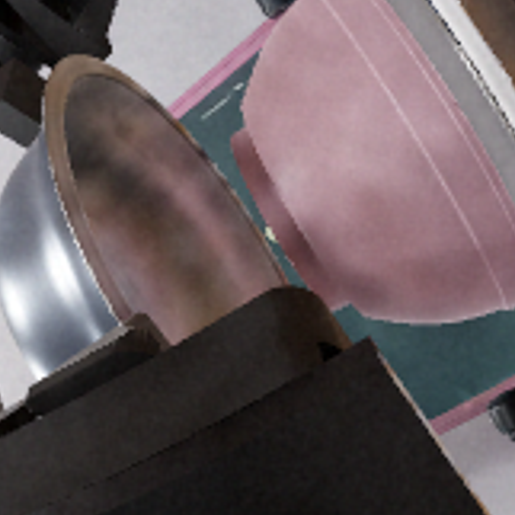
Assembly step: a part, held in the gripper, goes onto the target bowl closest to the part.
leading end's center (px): (209, 253)
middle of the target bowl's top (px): (283, 223)
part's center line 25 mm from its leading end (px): (147, 290)
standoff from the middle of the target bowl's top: 25.0 mm
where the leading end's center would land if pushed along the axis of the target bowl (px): (276, 215)
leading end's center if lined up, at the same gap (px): (218, 260)
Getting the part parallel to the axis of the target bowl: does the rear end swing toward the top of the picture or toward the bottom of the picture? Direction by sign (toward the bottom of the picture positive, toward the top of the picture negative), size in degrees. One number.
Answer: -1
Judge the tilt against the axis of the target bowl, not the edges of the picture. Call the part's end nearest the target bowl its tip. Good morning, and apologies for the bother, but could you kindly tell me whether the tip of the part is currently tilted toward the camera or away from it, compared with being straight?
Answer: Toward
